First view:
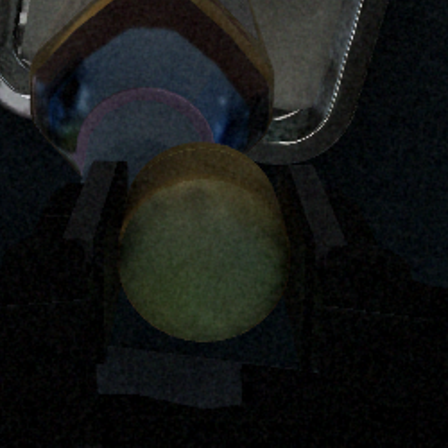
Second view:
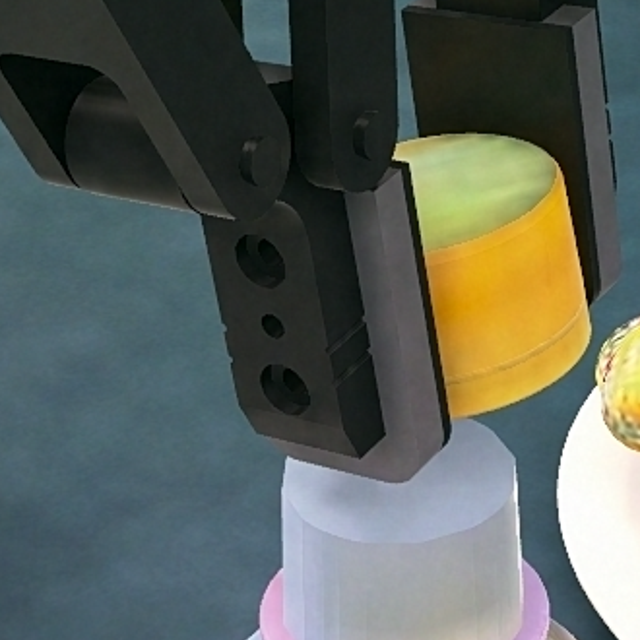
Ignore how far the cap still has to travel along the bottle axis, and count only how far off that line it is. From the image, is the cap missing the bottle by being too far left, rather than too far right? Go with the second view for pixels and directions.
No
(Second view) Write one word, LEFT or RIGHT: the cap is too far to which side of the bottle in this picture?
RIGHT
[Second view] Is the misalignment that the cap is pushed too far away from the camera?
Yes
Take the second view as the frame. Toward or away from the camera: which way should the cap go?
Toward the camera
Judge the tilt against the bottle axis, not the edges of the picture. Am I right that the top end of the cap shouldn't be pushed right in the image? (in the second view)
No
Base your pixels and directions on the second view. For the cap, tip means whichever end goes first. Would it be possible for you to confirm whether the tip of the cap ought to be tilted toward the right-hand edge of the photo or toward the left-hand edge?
It ought to be tilted toward the left-hand edge.
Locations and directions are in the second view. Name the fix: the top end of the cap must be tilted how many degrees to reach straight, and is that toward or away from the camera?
5.3 degrees toward the camera
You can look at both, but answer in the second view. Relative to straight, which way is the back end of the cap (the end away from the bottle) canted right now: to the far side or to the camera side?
Far side
